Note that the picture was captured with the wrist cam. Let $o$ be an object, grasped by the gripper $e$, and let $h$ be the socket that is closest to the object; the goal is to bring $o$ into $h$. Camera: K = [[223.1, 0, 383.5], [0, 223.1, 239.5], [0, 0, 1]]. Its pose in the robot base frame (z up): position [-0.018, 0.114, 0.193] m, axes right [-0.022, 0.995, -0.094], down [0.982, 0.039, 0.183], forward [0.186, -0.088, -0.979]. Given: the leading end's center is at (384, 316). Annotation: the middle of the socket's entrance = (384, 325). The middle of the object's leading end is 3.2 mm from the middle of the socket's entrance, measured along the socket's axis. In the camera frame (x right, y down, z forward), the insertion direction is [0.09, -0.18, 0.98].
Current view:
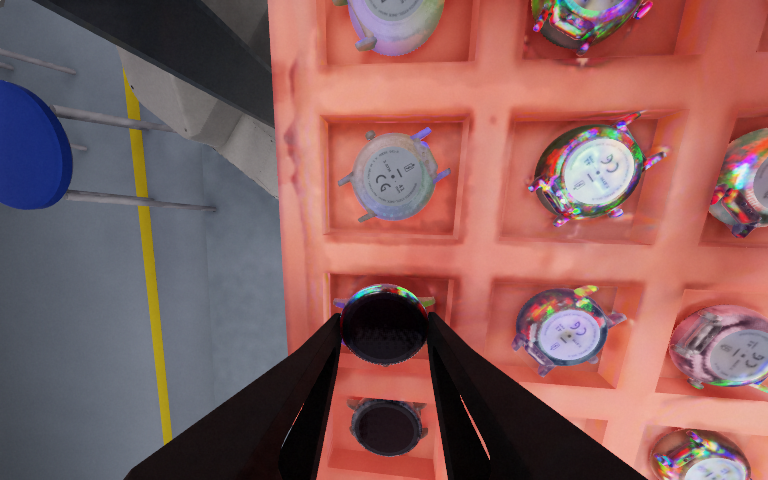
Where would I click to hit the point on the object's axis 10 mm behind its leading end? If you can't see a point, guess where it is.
(383, 328)
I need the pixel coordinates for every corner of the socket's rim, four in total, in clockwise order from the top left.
(321, 272), (454, 279), (446, 376), (324, 365)
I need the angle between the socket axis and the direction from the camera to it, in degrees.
32
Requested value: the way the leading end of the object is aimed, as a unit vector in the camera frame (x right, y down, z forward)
[0.03, -0.25, 0.97]
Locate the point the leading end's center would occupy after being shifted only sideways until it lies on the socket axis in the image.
(384, 328)
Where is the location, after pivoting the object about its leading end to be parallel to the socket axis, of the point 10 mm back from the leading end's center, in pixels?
(382, 327)
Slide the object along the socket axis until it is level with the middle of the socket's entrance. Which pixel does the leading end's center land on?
(385, 313)
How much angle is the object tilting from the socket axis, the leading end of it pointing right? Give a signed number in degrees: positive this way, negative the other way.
-4
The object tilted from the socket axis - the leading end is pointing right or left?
left
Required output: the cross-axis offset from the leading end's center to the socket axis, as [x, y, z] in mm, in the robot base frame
[7.0, 0.1, 0.0]
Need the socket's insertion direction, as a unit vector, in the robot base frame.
[0.00, 0.00, -1.00]
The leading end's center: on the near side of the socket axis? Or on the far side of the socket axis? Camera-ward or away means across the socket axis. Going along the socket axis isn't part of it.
near side
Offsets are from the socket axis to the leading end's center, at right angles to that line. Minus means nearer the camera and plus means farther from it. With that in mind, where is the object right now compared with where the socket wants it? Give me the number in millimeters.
-6.9 mm
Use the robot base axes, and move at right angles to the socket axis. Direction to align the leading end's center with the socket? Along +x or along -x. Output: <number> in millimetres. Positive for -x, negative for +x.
-7.0
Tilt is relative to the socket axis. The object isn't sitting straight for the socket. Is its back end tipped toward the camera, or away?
Away
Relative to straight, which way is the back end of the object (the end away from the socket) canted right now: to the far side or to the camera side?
Far side
